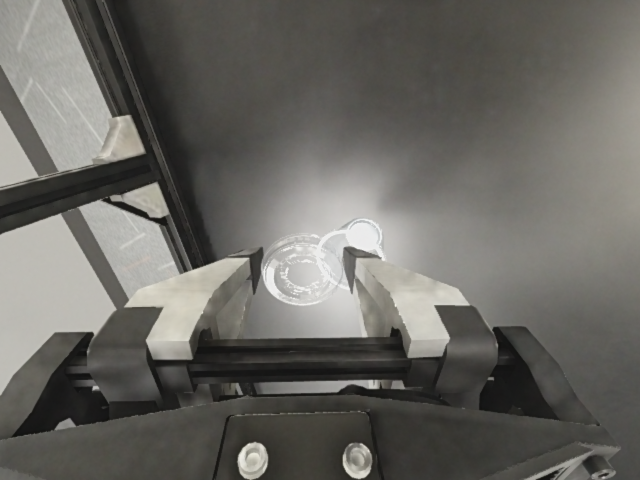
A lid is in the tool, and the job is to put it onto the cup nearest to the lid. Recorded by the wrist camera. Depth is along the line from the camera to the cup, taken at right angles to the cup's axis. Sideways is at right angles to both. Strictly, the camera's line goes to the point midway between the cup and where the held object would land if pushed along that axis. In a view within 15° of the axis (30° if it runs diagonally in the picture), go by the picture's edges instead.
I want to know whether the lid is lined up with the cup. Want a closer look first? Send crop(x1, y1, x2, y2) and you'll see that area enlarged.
crop(220, 140, 440, 360)
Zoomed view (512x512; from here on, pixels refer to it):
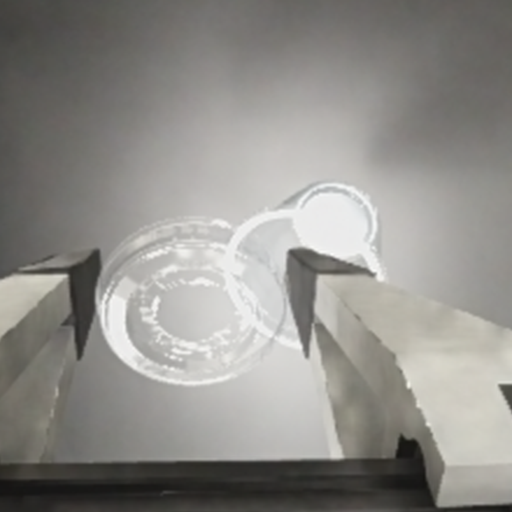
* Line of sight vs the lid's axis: 38°
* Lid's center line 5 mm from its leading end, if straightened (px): [184, 312]
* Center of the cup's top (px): [300, 283]
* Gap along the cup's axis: 17.2 mm
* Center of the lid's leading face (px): [193, 300]
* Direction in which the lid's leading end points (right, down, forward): [-0.05, -0.53, 0.85]
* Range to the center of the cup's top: 16.9 cm
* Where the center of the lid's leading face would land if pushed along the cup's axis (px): [220, 265]
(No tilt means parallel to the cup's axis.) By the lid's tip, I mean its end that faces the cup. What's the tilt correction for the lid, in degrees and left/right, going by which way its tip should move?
23° right
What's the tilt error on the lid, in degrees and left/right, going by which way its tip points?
23° left
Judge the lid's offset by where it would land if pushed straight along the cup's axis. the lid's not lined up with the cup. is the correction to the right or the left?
to the right
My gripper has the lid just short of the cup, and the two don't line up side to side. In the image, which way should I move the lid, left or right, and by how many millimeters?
Right, 20.0 mm
